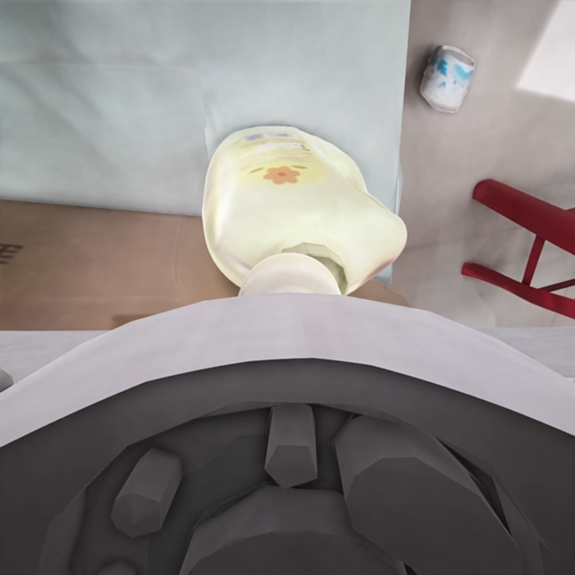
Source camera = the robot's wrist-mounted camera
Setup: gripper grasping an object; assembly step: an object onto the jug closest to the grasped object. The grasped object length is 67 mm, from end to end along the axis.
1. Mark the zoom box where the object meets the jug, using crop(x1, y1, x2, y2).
crop(160, 190, 390, 420)
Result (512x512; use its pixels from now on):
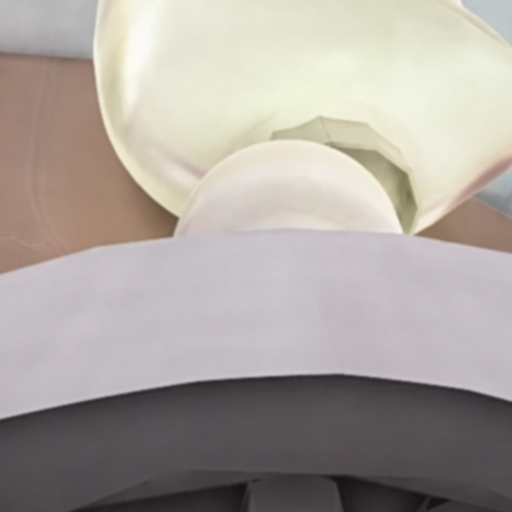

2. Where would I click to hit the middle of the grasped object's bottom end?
(288, 248)

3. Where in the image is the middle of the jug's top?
(333, 221)

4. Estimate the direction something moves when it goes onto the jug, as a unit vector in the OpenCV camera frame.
[-0.17, -0.57, 0.81]

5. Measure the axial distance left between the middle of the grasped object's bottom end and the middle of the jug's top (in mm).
15

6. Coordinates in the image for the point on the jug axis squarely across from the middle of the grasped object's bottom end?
(345, 252)

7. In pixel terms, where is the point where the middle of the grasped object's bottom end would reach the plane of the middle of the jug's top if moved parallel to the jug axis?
(279, 216)

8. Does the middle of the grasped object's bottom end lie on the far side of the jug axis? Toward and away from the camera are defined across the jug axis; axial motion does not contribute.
no

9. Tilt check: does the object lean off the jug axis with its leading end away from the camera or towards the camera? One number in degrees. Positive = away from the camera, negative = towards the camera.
22

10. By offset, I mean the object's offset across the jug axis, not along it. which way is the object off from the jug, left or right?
left

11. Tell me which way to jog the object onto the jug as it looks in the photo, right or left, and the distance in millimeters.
Right, 14 millimeters
